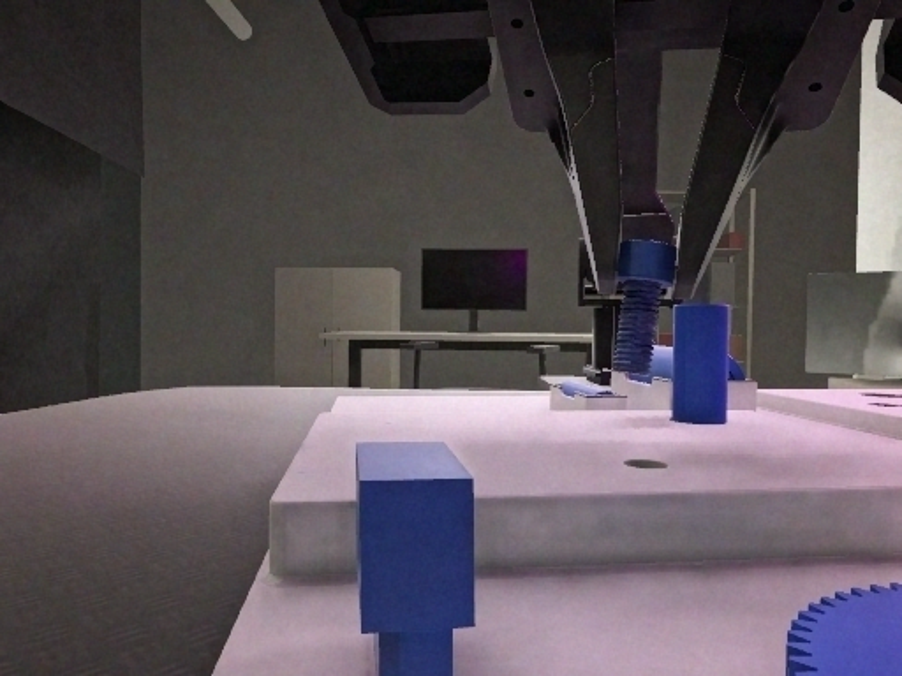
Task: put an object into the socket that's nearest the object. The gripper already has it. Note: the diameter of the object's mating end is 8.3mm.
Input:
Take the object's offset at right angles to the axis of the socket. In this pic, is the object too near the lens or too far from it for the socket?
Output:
Too far
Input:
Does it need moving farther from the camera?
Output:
No.
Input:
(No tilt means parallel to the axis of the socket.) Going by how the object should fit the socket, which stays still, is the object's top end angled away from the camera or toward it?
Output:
The top end is angled 6 degrees away from the camera.
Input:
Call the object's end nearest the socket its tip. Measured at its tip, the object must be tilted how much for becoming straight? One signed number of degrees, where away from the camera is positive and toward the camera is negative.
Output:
+6°
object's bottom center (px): (631, 373)
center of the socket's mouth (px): (645, 463)
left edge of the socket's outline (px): (623, 462)
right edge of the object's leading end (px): (650, 376)
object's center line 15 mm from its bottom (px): (641, 305)
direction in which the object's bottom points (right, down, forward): [-0.16, 0.99, -0.04]
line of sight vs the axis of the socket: 78 degrees
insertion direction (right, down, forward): [-0.01, 1.00, 0.02]
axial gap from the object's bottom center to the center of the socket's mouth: 19 mm
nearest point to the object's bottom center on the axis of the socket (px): (647, 374)
